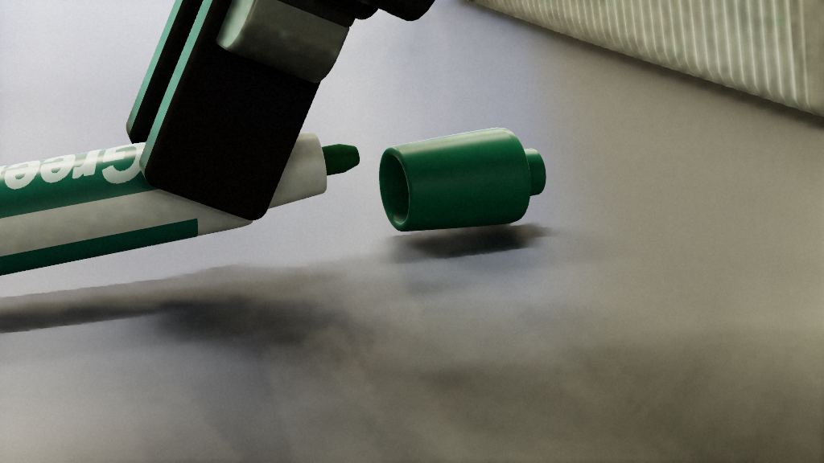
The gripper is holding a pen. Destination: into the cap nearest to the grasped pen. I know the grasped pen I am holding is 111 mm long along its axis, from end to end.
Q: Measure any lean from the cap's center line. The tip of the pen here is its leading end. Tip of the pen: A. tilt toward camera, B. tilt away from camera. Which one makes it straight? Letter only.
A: B
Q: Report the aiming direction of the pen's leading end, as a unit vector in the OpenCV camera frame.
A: [0.95, -0.19, 0.23]
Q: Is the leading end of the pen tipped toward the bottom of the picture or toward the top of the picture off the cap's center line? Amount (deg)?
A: Up, 2 deg
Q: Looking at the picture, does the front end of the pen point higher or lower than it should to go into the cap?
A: higher
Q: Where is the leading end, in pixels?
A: (358, 155)
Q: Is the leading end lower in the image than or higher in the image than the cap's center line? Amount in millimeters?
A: Higher, 7.0 mm
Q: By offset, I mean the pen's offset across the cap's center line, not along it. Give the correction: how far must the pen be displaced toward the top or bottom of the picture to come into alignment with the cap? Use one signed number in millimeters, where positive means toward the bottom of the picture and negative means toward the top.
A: +7.0 mm
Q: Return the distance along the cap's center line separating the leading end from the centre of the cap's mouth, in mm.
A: 8.4 mm
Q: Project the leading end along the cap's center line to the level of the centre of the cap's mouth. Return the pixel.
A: (401, 149)
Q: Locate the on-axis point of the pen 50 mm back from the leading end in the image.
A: (75, 207)
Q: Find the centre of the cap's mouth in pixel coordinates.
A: (395, 189)
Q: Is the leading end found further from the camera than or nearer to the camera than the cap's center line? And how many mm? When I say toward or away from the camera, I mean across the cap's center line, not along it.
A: Nearer, 6.5 mm
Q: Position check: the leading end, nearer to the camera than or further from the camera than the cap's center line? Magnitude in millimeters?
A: Nearer, 6.5 mm
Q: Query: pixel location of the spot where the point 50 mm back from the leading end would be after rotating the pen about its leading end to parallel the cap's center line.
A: (76, 194)
